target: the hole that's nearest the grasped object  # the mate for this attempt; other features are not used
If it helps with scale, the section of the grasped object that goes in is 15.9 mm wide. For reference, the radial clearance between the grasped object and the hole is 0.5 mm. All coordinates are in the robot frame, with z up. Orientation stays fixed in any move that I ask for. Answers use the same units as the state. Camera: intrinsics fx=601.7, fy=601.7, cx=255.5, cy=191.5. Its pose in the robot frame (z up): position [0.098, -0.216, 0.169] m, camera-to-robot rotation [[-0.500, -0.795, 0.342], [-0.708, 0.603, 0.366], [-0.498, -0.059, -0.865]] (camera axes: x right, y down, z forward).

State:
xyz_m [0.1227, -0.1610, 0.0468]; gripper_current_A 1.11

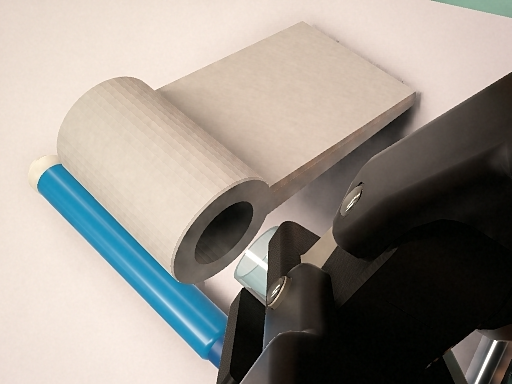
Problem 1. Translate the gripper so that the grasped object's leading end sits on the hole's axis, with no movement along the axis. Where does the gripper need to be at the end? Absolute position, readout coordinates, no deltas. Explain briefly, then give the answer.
Now at [0.1227, -0.1610, 0.0468]
Move by [0.0007, -0.0023, 0.0108]
x: 0.1227 + 0.0007 = 0.1234
y: -0.1610 - 0.0023 = -0.1633
z: 0.0468 + 0.0108 = 0.0576
So: [0.1234, -0.1633, 0.0576]
